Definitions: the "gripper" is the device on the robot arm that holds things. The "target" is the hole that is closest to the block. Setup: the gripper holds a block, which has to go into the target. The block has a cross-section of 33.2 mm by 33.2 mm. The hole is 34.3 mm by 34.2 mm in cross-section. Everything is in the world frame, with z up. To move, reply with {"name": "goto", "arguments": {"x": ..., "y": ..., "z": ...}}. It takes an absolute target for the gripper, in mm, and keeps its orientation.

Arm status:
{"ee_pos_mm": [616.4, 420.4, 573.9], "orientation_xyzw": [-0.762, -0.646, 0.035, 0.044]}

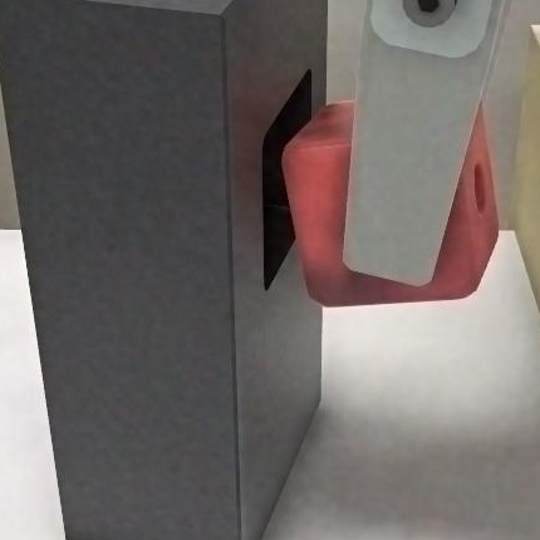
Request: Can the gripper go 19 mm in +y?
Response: {"name": "goto", "arguments": {"x": 616.4, "y": 439.4, "z": 573.9}}

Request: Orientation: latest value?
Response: [-0.762, -0.646, 0.035, 0.044]
